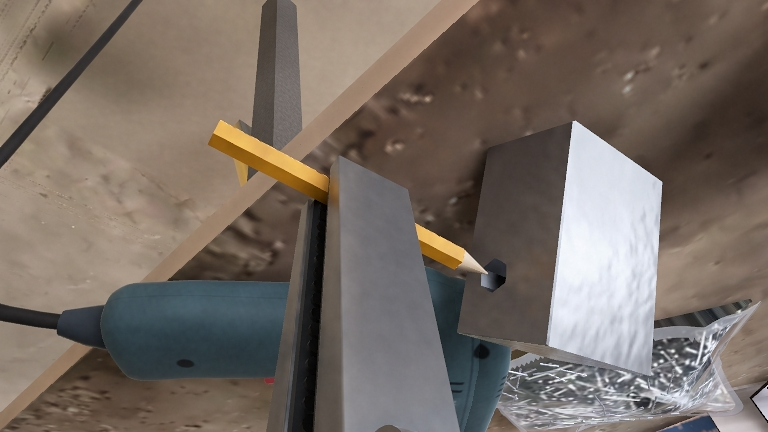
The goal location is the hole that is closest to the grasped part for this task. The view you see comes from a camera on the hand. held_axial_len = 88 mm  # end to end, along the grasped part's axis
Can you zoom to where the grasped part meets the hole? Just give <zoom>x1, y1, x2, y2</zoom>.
<zoom>410, 210, 560, 360</zoom>
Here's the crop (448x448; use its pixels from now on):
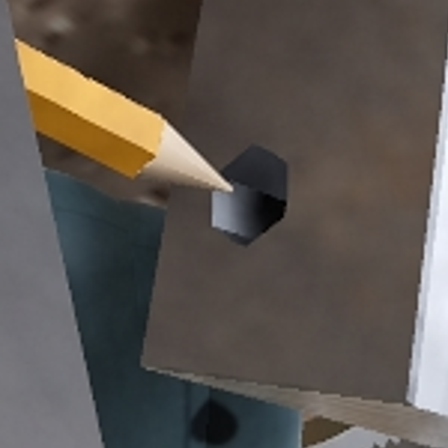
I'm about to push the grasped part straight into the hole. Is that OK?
No. Swing the grasped part's tail end 5.6° down in the image and 8.8° closer to the camera, pivoting on its leading end. Shift the grasped part 1.6 mm farther from the camera. Then guide it straight in.
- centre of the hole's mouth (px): (249, 194)
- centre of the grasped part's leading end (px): (230, 190)
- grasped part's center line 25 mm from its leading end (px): (36, 89)
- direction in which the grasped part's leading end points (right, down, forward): [0.83, 0.43, 0.35]
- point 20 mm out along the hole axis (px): (109, 141)
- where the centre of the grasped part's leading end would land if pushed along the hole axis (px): (258, 200)
